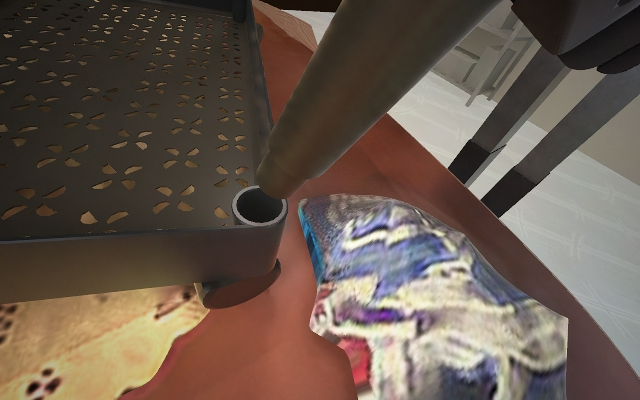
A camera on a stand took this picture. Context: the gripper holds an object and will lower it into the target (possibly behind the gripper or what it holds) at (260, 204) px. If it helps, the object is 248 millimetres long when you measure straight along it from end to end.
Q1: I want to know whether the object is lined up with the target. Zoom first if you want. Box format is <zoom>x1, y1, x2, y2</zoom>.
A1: <zoom>180, 0, 450, 270</zoom>
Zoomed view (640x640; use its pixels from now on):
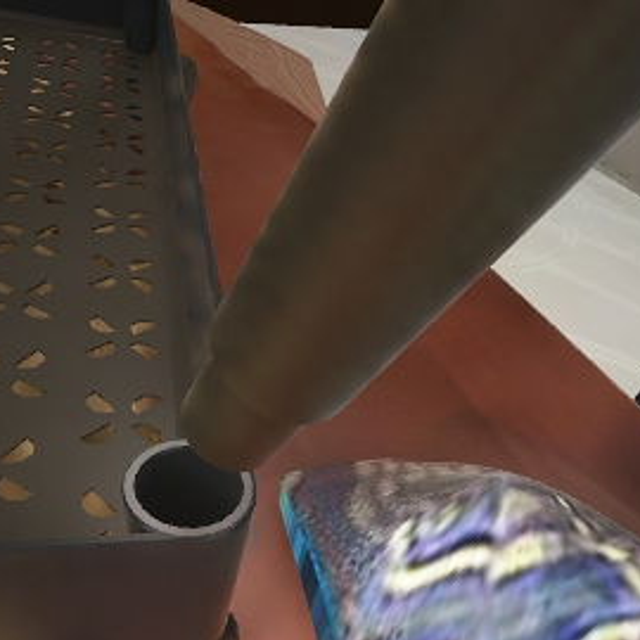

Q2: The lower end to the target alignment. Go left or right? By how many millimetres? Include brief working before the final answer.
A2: Lower end at (230, 426), target at (190, 485)
Gap along the axis ≈ 9.6 mm
Pushed straight in, it lands at (224, 474)
Its miss has a component of 33.5 px right
Scale that way ≈ 7.34 px/mm
Offset = 33.5 / 7.34 = 4.6 mm
Final answer: 4.6 mm left

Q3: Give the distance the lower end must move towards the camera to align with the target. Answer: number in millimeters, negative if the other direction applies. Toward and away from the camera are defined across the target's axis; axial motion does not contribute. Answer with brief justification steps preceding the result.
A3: Lower end at (230, 426), target at (190, 485)
Gap along the axis ≈ 9.6 mm
Pushed straight in, it lands at (224, 474)
Its miss has a component of 13.5 px farther from the camera
Scale that way ≈ 5.46 px/mm
Offset = 13.5 / 5.46 = 2.5 mm
Final answer: 2.5

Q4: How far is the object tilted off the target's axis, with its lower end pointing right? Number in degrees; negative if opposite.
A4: -15

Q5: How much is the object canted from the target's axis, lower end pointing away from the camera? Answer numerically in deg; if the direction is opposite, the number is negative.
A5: 17

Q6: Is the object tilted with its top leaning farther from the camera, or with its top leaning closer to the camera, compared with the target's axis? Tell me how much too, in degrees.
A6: 17° closer
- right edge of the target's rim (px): (241, 489)
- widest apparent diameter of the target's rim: 105 px
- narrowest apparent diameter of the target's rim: 78 px
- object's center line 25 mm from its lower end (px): (316, 314)
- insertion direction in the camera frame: [-0.21, 0.66, 0.73]
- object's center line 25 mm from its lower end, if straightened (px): (252, 249)
